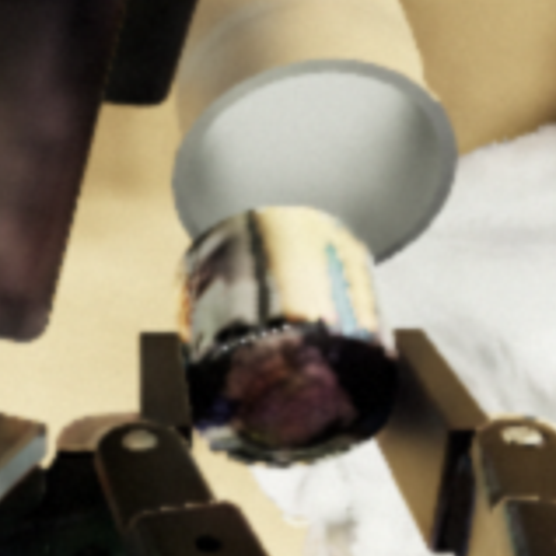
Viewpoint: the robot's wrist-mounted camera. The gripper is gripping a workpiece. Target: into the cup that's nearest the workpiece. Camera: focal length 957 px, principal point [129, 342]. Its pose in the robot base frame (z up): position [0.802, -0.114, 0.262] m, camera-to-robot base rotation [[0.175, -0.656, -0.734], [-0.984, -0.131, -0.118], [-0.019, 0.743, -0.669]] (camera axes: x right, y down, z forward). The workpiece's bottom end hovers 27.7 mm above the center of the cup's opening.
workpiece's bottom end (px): [271, 284]
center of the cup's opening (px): [311, 181]
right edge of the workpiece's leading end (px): [373, 267]
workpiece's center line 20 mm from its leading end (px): [283, 360]
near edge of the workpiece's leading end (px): [258, 205]
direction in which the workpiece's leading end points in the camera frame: [0.01, -0.70, 0.71]
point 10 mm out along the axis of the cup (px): [317, 213]
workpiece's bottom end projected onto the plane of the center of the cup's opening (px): [261, 190]

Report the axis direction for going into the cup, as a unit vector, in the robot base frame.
[0.00, 0.00, -1.00]

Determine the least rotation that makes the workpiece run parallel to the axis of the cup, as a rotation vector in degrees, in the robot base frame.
[0, -3, 0]

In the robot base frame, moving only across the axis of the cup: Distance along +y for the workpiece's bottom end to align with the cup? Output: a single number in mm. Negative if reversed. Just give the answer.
-9.6

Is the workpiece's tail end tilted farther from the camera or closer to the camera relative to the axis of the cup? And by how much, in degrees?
3.2 degrees closer

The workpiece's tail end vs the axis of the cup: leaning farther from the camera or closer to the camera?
closer

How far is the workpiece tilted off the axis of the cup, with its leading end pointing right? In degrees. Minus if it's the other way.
-1.3

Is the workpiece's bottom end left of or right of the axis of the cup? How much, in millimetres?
10.5 mm left

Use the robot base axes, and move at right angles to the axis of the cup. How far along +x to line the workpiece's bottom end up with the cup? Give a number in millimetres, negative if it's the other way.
4.2
